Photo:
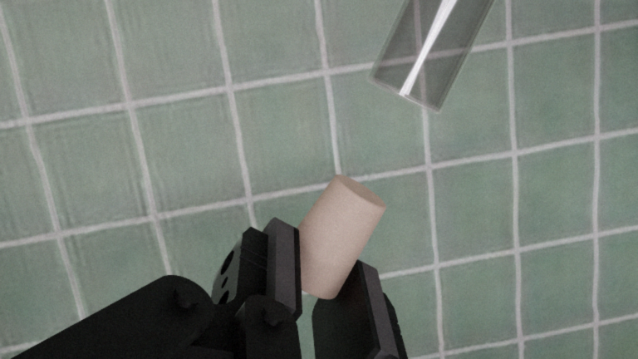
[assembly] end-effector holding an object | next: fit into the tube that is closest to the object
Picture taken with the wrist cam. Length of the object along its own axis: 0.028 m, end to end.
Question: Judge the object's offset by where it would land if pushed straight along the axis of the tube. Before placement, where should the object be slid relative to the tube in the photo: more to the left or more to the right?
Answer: It should be slid more to the left.
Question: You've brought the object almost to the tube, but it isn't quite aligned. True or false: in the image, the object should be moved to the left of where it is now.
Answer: True
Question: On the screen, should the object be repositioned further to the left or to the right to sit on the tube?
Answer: It should be repositioned further to the left.
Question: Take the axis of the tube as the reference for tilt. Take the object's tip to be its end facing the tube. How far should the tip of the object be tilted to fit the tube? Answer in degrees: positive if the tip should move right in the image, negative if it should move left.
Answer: -7°
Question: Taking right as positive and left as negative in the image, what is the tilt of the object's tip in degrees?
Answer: 7°
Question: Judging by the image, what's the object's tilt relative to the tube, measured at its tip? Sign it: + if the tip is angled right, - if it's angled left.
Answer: 7°
